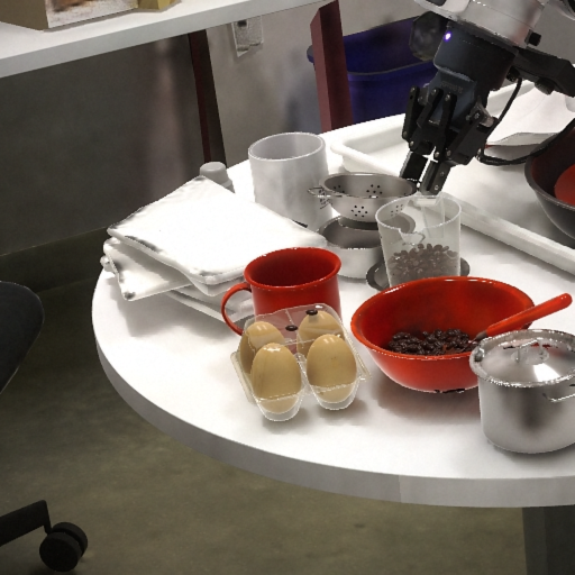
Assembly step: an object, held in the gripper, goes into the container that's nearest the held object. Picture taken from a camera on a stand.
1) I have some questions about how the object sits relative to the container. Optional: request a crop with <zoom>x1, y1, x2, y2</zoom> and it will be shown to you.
<zoom>290, 130, 440, 280</zoom>
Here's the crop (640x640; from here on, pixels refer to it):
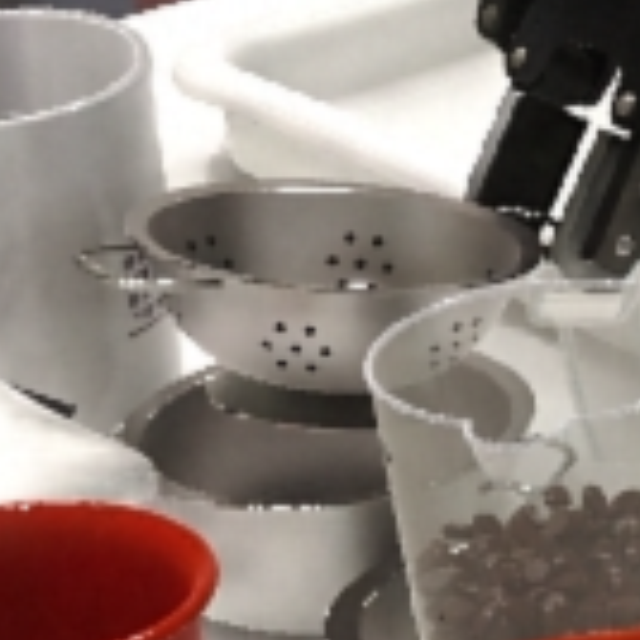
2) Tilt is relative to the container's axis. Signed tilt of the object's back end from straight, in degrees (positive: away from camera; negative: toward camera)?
+7°
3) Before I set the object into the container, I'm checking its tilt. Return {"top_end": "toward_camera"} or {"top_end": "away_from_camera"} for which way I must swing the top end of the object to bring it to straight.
{"top_end": "toward_camera"}
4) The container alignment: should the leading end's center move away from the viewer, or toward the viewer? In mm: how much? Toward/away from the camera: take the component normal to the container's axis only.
Hard to tell from this view: probably between 4 mm toward and 9 mm away. A closer look or another angle would help.
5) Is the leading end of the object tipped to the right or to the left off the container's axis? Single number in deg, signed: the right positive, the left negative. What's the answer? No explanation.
-9
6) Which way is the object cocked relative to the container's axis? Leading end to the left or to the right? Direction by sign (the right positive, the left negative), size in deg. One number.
-9
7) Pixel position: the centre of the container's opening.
(326, 421)
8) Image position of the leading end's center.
(322, 398)
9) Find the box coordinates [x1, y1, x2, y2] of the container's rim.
[138, 346, 515, 499]
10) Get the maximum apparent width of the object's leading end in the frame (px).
235
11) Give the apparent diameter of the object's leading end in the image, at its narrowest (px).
65
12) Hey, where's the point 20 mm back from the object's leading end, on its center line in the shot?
(327, 317)
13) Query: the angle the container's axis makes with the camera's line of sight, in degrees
67
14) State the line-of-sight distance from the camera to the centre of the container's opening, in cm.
186.7 cm
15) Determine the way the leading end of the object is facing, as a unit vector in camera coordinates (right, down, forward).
[-0.05, 0.95, 0.31]
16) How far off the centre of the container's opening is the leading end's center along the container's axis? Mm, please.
6 mm
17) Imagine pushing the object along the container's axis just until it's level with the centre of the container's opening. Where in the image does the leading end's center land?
(324, 420)
